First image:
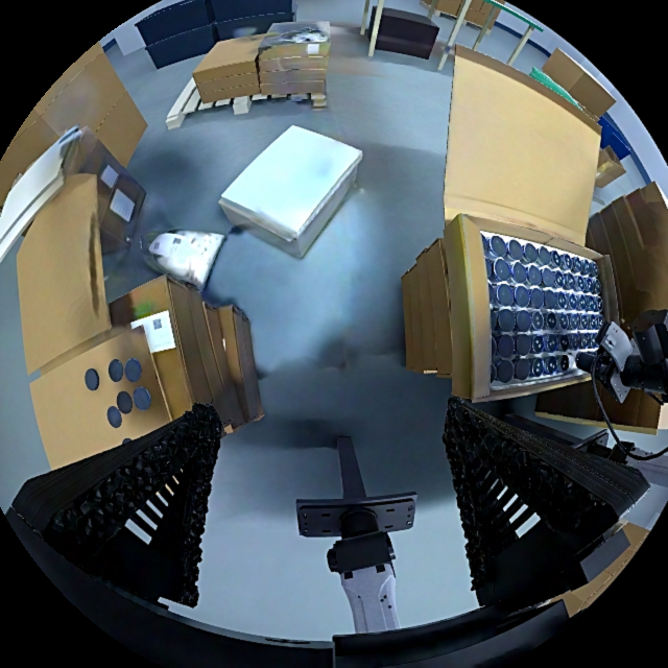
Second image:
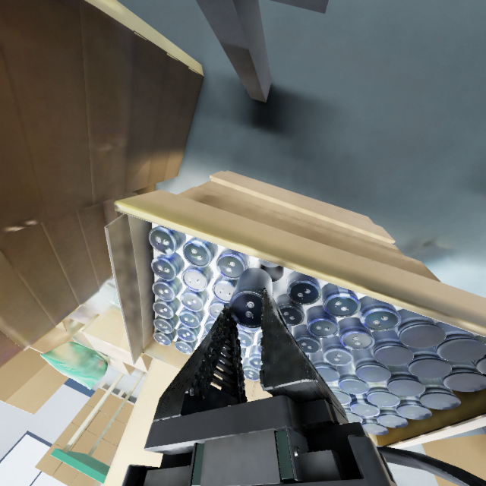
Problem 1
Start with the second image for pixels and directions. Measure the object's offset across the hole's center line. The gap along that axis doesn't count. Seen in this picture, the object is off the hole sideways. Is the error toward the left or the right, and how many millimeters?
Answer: Toward the left, 13 mm
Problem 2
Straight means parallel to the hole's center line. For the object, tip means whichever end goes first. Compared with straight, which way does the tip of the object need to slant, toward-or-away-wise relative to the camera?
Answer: Toward the camera
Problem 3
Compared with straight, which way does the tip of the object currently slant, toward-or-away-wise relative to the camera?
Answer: Away from the camera
